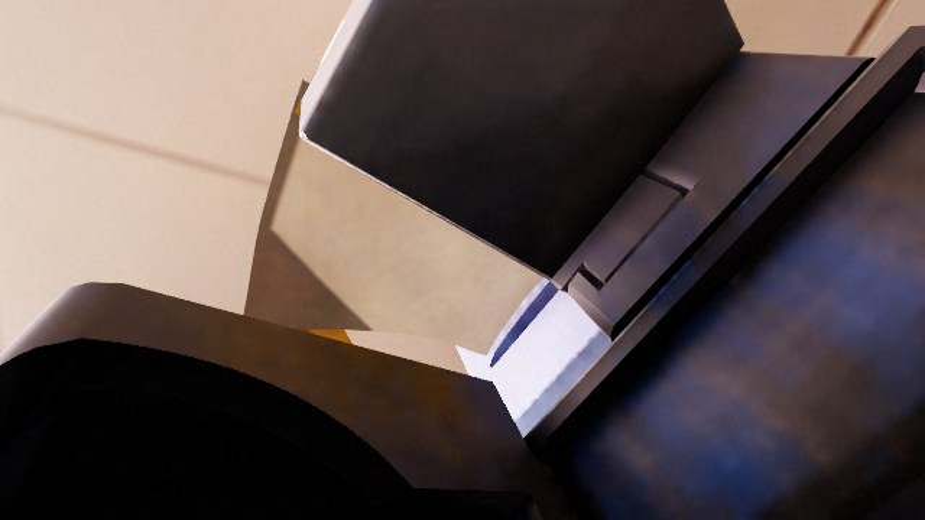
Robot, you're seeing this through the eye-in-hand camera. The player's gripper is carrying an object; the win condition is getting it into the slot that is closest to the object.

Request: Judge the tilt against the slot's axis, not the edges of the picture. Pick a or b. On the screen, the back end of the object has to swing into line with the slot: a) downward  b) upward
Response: b

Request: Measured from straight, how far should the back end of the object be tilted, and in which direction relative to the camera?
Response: 8°, away from the camera

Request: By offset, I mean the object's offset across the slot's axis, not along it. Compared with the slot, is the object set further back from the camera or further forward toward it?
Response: Further back

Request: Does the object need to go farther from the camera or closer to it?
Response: Closer to the camera, by 3 mm.

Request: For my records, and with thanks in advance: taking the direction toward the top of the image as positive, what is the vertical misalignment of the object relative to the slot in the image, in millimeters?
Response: +2 mm
